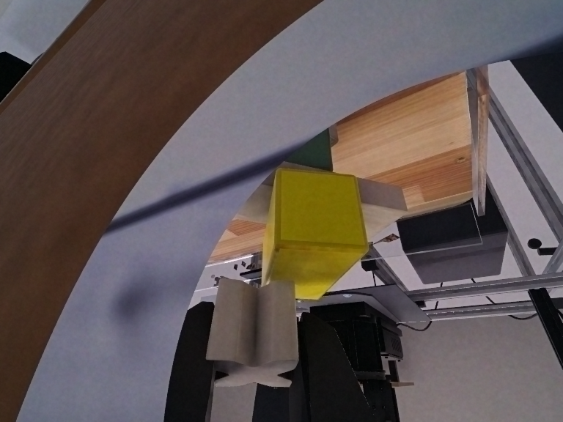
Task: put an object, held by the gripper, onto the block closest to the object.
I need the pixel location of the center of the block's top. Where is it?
(303, 280)

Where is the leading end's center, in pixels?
(257, 298)

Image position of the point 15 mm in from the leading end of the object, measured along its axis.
(255, 341)

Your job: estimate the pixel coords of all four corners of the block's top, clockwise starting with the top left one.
(274, 245), (371, 251), (319, 300), (260, 297)

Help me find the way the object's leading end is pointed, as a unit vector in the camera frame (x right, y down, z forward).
[-0.01, -0.69, 0.73]

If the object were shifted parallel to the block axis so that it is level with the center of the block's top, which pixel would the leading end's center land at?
(258, 276)

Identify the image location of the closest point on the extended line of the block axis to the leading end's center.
(303, 301)

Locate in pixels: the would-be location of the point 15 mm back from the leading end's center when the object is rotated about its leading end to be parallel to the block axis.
(255, 344)

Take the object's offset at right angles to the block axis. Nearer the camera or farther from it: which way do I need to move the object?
Farther from it.

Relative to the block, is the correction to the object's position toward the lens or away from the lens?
Away from the lens

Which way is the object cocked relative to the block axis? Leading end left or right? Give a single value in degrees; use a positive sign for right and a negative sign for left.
-1

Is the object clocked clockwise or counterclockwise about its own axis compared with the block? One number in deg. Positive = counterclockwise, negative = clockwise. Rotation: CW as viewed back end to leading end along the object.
+4

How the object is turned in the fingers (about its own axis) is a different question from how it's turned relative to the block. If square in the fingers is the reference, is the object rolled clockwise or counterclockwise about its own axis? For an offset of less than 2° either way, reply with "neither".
counterclockwise

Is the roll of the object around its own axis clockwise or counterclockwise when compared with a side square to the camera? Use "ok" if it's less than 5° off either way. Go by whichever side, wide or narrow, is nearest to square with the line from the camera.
ok

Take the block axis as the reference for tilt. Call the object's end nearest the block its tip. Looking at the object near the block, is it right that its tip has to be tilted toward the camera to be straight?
Yes
